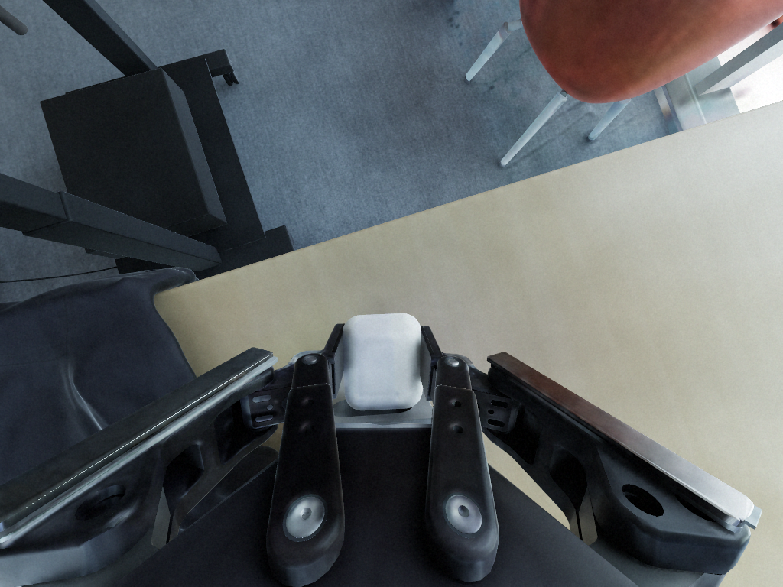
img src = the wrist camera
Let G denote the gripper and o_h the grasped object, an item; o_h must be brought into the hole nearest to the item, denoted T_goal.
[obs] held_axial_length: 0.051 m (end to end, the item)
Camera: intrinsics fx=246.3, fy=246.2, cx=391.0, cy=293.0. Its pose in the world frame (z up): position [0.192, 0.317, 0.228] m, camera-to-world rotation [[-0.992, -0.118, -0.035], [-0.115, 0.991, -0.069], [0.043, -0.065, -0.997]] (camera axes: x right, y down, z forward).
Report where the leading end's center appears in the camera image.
(384, 406)
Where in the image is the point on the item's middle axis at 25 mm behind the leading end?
(382, 362)
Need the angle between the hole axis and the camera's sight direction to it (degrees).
69
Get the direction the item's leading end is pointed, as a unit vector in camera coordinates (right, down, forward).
[0.03, 1.00, 0.09]
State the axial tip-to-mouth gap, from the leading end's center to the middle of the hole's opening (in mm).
1.1
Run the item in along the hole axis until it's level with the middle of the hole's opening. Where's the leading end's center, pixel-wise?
(384, 408)
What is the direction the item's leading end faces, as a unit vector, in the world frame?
[-0.15, 0.98, -0.16]
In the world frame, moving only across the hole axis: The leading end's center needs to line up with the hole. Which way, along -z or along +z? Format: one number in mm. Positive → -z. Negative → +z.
+5.4
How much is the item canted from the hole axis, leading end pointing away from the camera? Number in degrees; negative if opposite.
+9
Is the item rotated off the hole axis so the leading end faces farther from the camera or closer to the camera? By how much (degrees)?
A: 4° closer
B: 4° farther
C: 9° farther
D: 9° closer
C
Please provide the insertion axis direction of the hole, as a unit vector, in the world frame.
[-0.17, 0.99, 0.00]
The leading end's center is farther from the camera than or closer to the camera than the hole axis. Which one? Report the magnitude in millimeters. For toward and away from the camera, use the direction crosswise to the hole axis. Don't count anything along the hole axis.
5.6 mm closer
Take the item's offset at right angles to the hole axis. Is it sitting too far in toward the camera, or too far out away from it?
Too far in toward the camera
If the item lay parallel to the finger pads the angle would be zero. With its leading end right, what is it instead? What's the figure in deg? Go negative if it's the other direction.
+4
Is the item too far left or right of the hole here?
right
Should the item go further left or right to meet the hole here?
left
